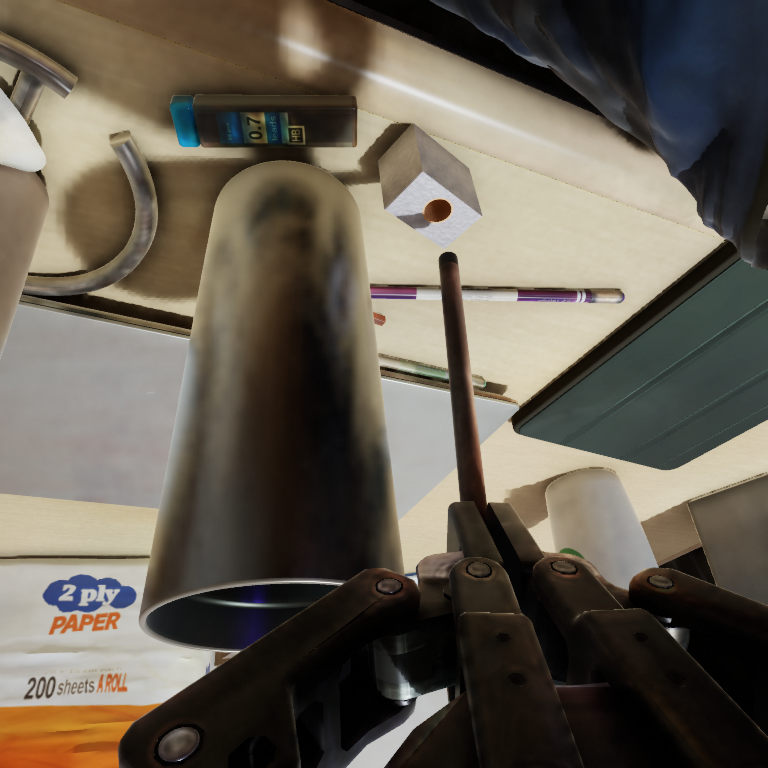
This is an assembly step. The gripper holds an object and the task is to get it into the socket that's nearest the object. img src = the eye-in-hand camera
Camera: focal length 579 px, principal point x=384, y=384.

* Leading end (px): x=447, y=257
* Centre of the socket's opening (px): x=437, y=210
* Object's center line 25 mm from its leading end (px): x=452, y=302
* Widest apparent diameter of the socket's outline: 28 px
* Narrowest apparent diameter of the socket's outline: 22 px
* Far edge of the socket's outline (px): x=440, y=221
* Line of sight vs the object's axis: 43°
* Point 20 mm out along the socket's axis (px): x=444, y=242
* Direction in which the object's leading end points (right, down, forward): [-0.01, -0.81, 0.58]
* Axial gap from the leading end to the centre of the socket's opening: 24.6 mm
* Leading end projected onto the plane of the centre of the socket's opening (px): x=439, y=218
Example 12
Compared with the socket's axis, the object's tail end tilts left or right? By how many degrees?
4° left
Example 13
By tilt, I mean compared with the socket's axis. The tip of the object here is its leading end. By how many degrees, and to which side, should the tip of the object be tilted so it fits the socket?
4° to the left
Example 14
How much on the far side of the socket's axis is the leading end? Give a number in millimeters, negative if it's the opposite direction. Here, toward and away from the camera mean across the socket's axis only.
4.4
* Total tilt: 4°
